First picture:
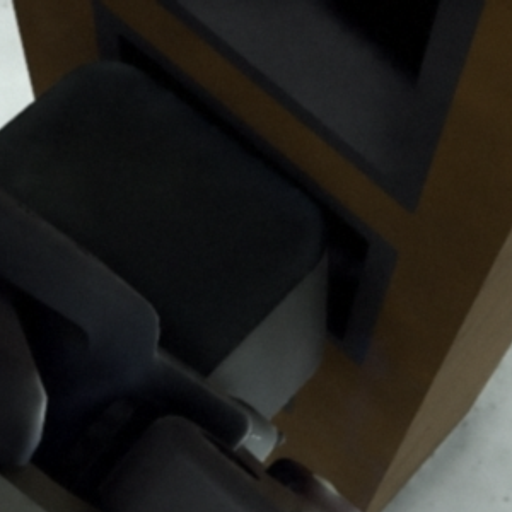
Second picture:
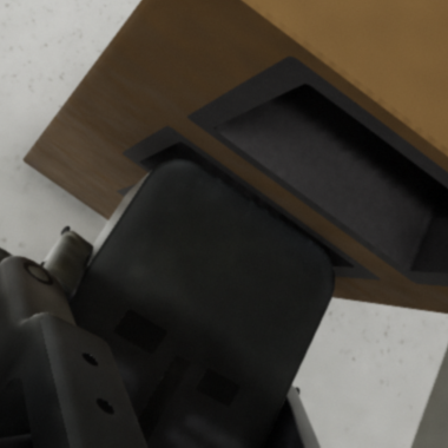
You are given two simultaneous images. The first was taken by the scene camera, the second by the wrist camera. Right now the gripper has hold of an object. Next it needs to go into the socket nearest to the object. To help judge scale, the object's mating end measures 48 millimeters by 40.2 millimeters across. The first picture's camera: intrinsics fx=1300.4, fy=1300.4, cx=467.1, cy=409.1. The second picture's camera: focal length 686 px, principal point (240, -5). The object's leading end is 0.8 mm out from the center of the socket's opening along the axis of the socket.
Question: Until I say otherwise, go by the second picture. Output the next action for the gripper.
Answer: Twist the object 5° clockwise, as seen from its tail end. Then slide it straight in.

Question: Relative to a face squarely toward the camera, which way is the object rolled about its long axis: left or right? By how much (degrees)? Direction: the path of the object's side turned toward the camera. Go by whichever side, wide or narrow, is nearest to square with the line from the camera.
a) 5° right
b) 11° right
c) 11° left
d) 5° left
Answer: b

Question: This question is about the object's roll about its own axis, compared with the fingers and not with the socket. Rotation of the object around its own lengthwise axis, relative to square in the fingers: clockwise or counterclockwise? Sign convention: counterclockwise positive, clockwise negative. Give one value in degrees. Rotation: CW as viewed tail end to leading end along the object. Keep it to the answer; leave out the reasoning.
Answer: 1

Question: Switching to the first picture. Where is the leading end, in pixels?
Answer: (235, 201)

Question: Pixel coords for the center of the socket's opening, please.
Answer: (239, 199)

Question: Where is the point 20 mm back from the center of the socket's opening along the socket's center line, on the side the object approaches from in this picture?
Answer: (152, 283)

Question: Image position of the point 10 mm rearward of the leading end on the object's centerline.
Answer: (192, 242)

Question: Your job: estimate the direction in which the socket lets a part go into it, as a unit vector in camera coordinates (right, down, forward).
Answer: [0.62, -0.70, 0.35]

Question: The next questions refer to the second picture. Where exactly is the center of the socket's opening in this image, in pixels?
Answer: (237, 209)

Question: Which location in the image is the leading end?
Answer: (236, 212)

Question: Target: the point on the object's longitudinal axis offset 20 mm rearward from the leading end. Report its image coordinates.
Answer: (193, 288)

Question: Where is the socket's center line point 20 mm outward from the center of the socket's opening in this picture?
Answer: (194, 285)

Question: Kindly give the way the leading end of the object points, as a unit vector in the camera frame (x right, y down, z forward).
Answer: [0.50, -0.73, 0.47]

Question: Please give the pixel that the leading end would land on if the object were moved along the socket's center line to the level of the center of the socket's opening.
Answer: (237, 209)

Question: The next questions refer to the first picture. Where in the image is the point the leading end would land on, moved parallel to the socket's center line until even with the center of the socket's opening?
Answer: (239, 198)
